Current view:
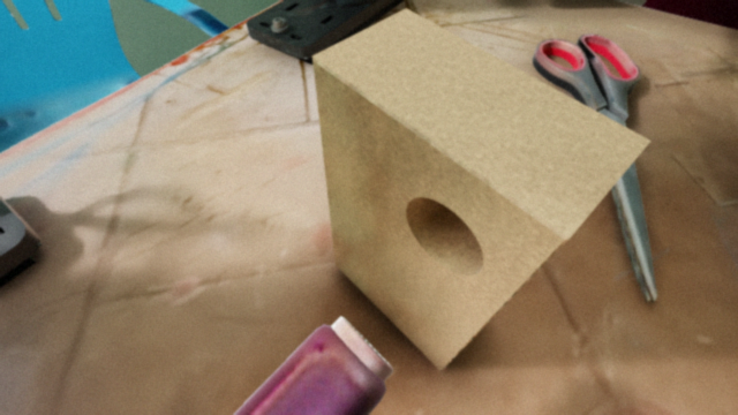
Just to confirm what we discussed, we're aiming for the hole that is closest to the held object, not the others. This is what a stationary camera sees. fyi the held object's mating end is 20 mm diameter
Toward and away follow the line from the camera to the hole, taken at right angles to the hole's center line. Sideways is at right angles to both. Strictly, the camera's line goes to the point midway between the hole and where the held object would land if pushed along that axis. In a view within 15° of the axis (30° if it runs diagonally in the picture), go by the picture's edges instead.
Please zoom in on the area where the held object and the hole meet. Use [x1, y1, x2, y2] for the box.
[250, 65, 600, 415]
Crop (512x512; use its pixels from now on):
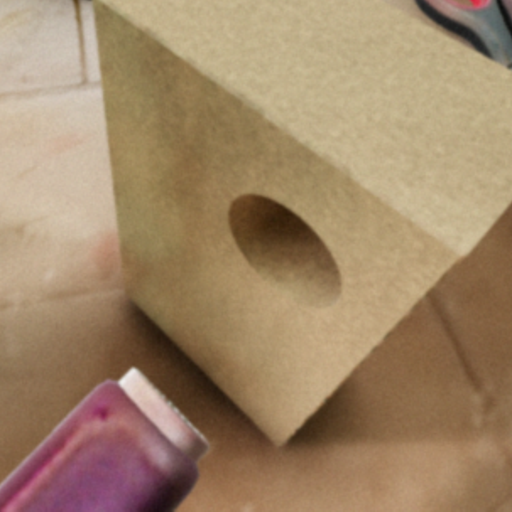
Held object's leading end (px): [171, 405]
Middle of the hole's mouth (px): [280, 252]
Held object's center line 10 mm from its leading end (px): [124, 457]
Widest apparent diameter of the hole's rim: 145 px
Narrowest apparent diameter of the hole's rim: 70 px
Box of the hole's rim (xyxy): [228, 194, 341, 308]
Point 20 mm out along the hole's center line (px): [199, 328]
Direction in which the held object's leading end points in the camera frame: [0.70, -0.68, 0.23]
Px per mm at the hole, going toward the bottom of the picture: 5.9
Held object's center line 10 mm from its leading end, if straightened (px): [121, 455]
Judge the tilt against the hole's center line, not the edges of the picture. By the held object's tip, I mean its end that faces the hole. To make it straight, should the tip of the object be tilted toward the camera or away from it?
The tip should be tilted 12° away from the camera.
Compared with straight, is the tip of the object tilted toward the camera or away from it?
The tip is tilted 12° toward the camera.
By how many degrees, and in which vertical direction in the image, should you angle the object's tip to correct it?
3° down
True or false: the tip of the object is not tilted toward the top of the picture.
False
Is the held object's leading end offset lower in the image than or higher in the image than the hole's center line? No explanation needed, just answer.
Lower
